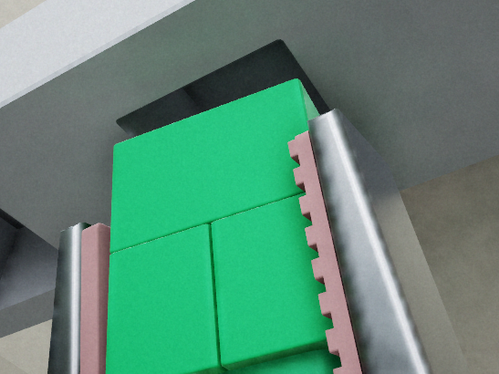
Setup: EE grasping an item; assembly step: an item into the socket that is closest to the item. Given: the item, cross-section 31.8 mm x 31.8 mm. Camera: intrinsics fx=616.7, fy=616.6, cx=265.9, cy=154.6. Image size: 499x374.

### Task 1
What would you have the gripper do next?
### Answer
Swing the item's rear end 6° left and 9° toward the camera, pivoting on its leading end. Twist it 7° counterclockwise, as seen from its rear end. Then slide it straight in.

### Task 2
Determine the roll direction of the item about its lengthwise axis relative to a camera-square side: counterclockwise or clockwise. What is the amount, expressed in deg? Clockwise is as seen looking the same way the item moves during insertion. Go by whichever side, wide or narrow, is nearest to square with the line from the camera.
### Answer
21° counterclockwise

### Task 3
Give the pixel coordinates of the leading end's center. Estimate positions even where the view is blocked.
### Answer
(243, 163)

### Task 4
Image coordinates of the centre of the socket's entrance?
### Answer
(246, 144)

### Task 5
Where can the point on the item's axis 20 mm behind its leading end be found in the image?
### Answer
(256, 269)

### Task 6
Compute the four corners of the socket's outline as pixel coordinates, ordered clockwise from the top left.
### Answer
(114, 120), (281, 37), (368, 166), (220, 224)

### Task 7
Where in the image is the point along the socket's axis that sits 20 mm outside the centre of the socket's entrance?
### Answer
(244, 233)

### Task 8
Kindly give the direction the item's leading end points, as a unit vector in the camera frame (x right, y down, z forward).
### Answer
[-0.11, -0.81, 0.58]

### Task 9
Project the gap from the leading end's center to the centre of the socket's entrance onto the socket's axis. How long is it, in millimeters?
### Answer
4.9 mm

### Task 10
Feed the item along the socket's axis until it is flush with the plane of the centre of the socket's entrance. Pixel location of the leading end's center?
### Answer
(244, 143)

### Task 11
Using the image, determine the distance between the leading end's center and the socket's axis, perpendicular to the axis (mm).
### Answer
0.4
